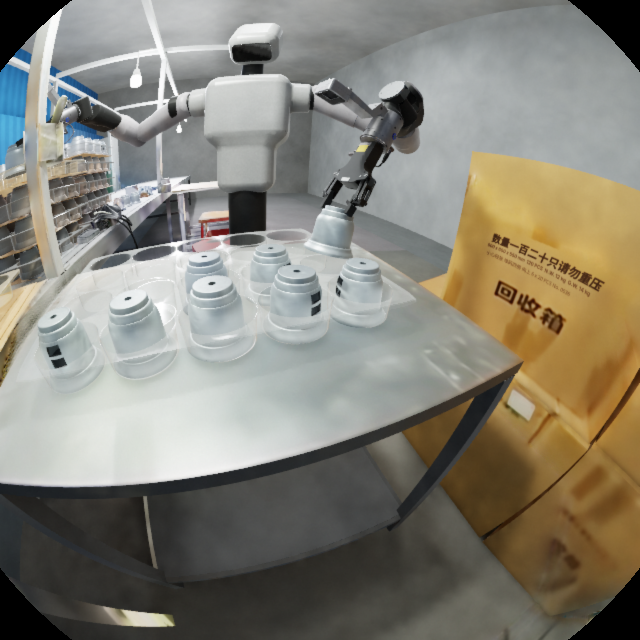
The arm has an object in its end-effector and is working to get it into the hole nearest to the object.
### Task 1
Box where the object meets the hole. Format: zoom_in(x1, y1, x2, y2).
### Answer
zoom_in(270, 190, 370, 290)
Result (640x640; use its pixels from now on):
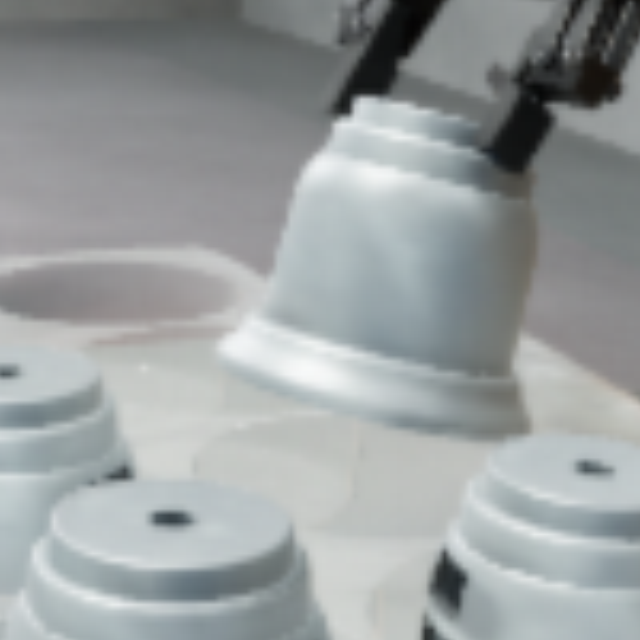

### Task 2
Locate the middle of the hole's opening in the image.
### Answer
[371, 470]

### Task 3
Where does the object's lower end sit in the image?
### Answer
[372, 397]

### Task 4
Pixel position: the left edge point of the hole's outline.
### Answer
[191, 457]

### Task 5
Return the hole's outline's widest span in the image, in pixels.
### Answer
358 px

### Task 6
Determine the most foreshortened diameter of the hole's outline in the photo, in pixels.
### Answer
122 px

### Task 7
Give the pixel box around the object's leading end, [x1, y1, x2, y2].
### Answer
[213, 354, 528, 445]

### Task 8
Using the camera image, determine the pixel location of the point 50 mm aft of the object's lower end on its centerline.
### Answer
[415, 226]

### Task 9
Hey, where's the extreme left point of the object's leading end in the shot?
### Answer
[213, 359]

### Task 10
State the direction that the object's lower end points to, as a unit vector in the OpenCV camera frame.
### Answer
[-0.23, 0.90, 0.38]

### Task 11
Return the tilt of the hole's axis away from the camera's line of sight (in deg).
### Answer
70 degrees

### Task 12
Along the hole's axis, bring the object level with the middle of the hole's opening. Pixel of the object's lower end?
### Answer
[367, 460]

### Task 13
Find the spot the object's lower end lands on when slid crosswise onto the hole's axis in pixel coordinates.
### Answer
[376, 406]

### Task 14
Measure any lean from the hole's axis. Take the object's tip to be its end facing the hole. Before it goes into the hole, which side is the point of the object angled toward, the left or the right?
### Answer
It's angled toward the left.

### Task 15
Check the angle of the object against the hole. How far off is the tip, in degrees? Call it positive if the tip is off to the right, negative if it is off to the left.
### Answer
-9°

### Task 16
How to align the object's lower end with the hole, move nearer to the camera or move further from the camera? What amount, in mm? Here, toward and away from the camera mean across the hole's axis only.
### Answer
Hard to tell from this view: somewhere between 17 mm nearer and 6 mm further. A closer look or another angle would help.

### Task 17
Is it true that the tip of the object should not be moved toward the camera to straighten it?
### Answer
Yes

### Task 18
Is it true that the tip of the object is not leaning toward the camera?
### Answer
No

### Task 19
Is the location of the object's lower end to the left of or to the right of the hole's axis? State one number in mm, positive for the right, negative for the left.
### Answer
-1
